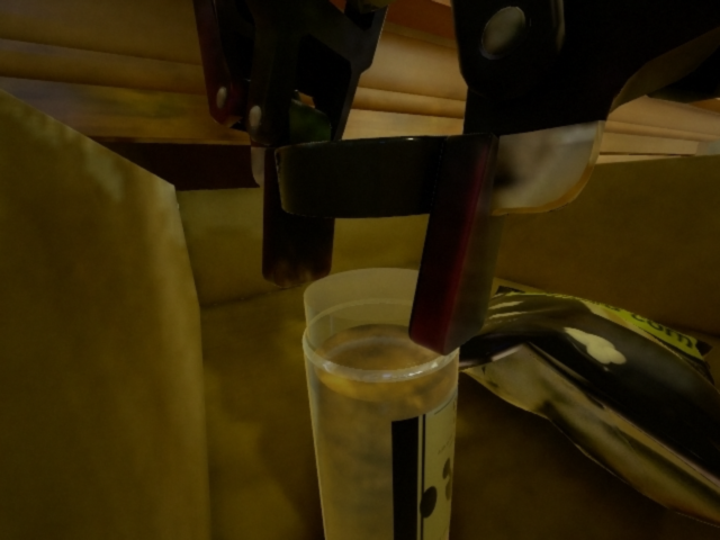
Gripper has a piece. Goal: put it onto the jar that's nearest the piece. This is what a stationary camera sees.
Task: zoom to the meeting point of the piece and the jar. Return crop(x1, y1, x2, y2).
crop(280, 60, 570, 350)
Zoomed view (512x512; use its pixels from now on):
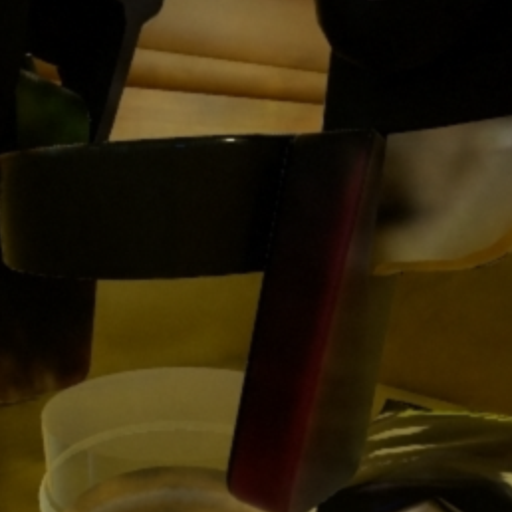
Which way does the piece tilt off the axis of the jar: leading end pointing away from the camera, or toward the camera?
Away
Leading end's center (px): x=170, y=248
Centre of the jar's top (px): x=173, y=401
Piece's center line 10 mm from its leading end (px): x=168, y=170
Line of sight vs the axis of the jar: 70°
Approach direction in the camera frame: [0.04, 0.96, 0.29]
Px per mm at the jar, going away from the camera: 2.3
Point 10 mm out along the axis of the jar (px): x=171, y=336
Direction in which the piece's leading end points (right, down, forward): [0.05, 0.93, 0.36]
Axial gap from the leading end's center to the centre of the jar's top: 22.3 mm
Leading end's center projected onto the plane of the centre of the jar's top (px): x=173, y=401
